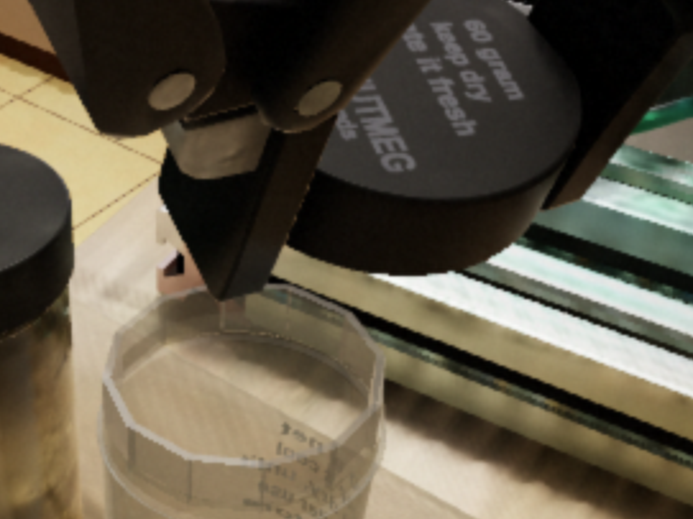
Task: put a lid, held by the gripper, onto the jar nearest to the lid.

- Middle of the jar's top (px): [242, 367]
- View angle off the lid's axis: 51°

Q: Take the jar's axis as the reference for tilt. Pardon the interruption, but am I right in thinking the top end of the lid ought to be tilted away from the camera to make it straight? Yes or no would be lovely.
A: Yes

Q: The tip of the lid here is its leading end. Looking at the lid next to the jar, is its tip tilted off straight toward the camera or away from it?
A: Its tip is tilted off away from the camera.
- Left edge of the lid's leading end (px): [195, 114]
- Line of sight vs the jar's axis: 49°

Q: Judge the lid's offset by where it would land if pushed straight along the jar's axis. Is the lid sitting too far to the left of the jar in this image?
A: No

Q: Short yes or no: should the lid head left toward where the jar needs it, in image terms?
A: Yes

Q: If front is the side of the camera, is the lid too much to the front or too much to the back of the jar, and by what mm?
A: Too much to the back, 15 mm.

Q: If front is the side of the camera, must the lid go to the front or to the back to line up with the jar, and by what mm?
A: To the front, 15 mm.

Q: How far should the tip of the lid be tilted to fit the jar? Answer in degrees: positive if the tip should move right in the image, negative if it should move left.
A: +10°

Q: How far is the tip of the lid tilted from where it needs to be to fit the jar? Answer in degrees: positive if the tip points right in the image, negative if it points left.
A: -10°
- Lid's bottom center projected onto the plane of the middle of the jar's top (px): [344, 315]
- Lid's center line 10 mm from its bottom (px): [390, 89]
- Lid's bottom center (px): [368, 146]
